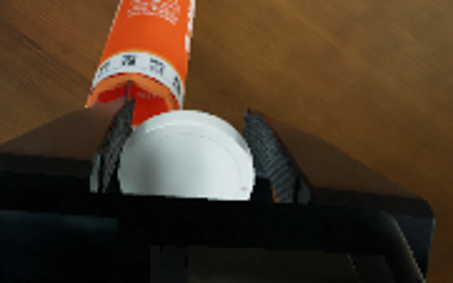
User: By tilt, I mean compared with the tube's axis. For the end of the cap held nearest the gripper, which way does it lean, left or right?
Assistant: right

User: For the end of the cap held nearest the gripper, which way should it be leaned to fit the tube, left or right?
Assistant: left

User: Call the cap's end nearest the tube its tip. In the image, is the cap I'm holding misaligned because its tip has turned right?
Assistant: No

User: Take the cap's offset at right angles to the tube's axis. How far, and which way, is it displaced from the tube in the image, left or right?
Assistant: 16 mm right

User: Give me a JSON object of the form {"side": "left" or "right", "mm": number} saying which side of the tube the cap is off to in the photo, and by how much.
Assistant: {"side": "right", "mm": 16}

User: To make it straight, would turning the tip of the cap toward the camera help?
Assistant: Yes

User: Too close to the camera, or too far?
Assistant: Too close.
